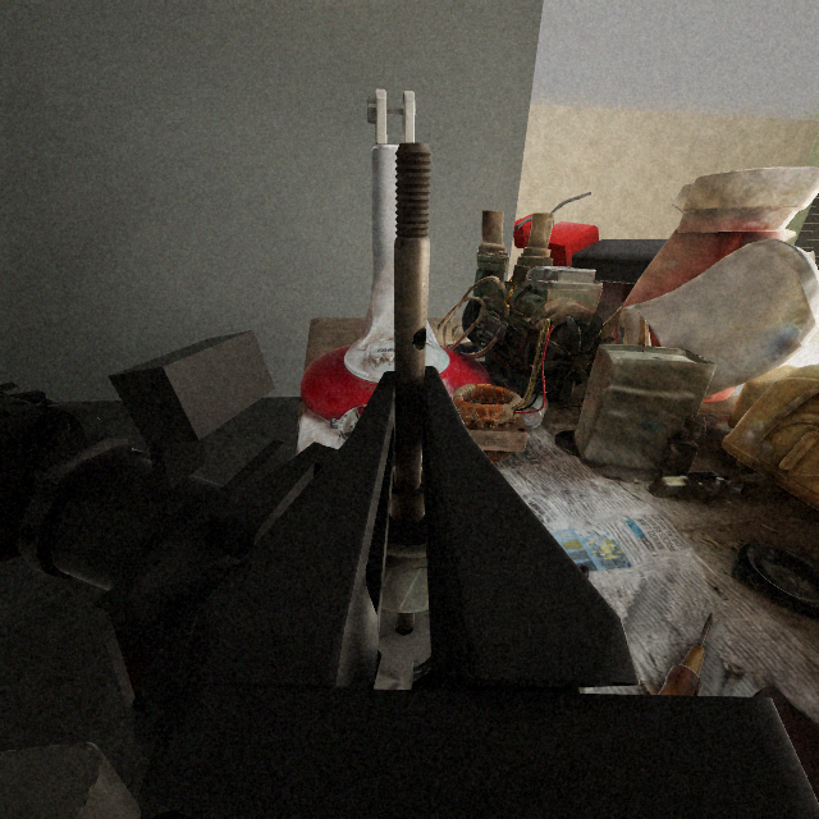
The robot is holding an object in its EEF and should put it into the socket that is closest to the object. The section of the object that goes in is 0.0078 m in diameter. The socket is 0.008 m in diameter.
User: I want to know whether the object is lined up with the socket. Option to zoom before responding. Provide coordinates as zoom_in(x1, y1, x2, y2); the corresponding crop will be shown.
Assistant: zoom_in(350, 540, 480, 670)
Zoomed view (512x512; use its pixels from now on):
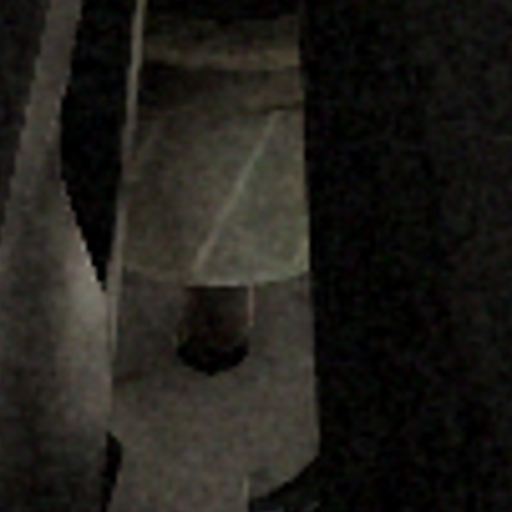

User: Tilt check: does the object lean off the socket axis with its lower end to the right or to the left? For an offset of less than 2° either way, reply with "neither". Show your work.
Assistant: Lower end at [216, 317]
30 mm back along its center line: [219, 142]
If it were straight, that would be at [221, 125]
The difference has a component of 1.1 px to the left
At about 10.03 px/mm, that's 1.1 / 10.03 = 0.1 mm
Its tail end leans asin(0.1 / 30) = 0° that way
=> neither

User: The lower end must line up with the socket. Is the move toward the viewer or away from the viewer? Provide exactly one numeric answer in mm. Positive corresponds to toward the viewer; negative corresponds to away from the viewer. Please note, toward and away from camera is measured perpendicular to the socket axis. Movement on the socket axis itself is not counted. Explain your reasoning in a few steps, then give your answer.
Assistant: Lower end at [216, 317], socket at [212, 338]
Gap along the axis ≈ 4.5 mm
Pushed straight in, it lands at [215, 343]
Its miss has a component of 4.9 px toward the viewer
Scale that way ≈ 8.61 px/mm
Offset = 4.9 / 8.61 = 0.6 mm
=> -0.6

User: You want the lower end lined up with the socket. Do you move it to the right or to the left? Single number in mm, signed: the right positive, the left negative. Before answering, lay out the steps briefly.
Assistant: Lower end at [216, 317], socket at [212, 338]
Gap along the axis ≈ 4.5 mm
Pushed straight in, it lands at [215, 343]
Its miss has a component of 3.4 px to the right
Scale that way ≈ 9.03 px/mm
Offset = 3.4 / 9.03 = 0.4 mm
=> -0.4

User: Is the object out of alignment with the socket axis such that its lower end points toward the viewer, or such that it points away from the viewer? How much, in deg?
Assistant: 4° away

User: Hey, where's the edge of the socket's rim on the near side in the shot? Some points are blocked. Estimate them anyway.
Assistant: [211, 374]

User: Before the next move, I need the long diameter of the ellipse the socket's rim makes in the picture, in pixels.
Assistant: 74

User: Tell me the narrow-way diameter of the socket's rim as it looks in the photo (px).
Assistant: 69

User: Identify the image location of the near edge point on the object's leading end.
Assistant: [215, 352]

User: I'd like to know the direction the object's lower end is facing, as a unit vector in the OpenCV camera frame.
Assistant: [-0.02, 0.87, 0.50]
